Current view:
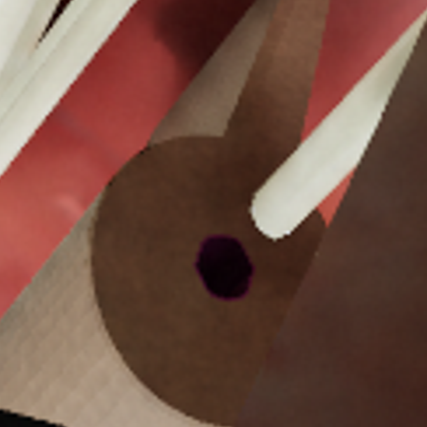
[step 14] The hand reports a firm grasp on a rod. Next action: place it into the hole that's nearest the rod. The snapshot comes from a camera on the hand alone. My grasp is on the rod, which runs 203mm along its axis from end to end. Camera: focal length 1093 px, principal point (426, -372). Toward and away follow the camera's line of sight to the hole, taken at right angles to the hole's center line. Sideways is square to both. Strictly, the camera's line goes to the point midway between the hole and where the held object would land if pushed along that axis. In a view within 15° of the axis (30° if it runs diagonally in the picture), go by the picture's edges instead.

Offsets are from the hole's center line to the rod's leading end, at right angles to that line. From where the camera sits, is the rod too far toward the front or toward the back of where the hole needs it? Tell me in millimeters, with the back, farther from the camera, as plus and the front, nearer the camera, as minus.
+2.8 mm
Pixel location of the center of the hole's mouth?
(225, 267)
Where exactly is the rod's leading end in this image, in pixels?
(272, 213)
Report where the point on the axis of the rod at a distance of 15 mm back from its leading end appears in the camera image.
(350, 131)
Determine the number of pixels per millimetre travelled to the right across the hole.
10.2
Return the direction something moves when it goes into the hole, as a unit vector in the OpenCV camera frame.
[-0.55, 0.75, 0.37]
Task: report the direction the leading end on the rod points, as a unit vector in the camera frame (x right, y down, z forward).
[-0.56, 0.74, 0.38]
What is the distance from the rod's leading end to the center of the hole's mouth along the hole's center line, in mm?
6.8 mm
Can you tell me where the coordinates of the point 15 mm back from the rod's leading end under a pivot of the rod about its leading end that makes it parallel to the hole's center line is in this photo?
(349, 129)
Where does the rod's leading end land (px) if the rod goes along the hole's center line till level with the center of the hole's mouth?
(240, 248)
